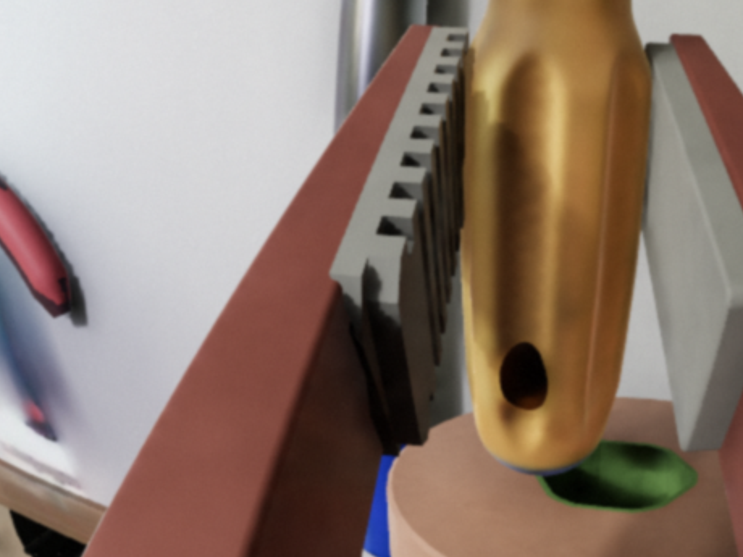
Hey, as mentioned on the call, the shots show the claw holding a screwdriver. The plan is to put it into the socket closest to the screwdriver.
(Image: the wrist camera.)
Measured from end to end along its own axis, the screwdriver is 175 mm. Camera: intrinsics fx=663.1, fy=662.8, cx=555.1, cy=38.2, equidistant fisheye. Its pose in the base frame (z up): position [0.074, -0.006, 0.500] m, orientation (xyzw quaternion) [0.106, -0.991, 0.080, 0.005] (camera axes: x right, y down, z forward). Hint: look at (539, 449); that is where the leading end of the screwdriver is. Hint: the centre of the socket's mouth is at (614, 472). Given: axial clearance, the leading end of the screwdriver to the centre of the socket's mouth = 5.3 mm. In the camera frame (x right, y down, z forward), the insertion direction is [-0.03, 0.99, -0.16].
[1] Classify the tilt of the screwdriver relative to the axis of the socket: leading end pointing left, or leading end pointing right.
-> left
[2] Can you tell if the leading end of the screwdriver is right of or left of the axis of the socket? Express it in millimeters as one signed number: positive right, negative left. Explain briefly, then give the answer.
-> Leading end at (539, 449), socket at (614, 472)
Gap along the axis ≈ 5.3 mm
Pushed straight in, it lands at (538, 481)
Its miss has a component of 76.0 px left
Scale that way ≈ 7.12 px/mm
Offset = 76.0 / 7.12 = 10.7 mm
So: -10.7
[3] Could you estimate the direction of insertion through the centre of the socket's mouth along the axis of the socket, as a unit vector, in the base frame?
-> [-0.18, 0.98, 0.00]
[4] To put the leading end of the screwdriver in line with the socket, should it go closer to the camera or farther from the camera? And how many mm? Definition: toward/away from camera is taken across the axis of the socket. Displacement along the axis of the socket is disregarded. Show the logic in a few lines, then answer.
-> Leading end at (539, 449), socket at (614, 472)
Gap along the axis ≈ 5.3 mm
Pushed straight in, it lands at (538, 481)
Its miss has a component of 11.6 px closer to the camera
Scale that way ≈ 3.18 px/mm
Offset = 11.6 / 3.18 = 3.6 mm
So: 3.6 mm farther
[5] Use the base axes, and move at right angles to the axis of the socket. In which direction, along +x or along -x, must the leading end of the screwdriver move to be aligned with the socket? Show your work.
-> Move right ≈ 10.7 mm, along [-0.98, -0.18, 0.08]
Move farther from the camera ≈ 3.7 mm, along [-0.08, -0.01, -1.00]
x: 10.7 × -0.98 + 3.7 × -0.08 = -10.8 mm
So: -x
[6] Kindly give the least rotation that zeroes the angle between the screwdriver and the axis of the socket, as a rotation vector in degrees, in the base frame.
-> [16, 3, 0]
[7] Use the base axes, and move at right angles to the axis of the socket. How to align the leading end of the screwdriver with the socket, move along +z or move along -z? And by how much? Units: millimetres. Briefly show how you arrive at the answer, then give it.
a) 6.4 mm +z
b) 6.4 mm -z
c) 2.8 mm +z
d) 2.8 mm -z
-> Move right ≈ 10.7 mm, along [-0.98, -0.18, 0.08]
Move farther from the camera ≈ 3.7 mm, along [-0.08, -0.01, -1.00]
z: 10.7 × 0.08 + 3.7 × -1.0 = -2.8 mm
So: d
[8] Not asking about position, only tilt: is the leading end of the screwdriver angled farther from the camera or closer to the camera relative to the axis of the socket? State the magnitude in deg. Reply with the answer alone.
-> 17° farther
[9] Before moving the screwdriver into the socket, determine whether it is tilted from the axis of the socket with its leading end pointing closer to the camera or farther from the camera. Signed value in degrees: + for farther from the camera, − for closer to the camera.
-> +17
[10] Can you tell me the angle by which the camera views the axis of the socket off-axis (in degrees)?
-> 62
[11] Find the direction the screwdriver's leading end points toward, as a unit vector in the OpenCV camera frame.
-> [-0.05, 0.99, 0.13]
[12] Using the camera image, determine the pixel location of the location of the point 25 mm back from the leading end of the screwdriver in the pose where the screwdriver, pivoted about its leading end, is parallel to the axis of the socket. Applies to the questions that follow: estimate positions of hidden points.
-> (544, 279)
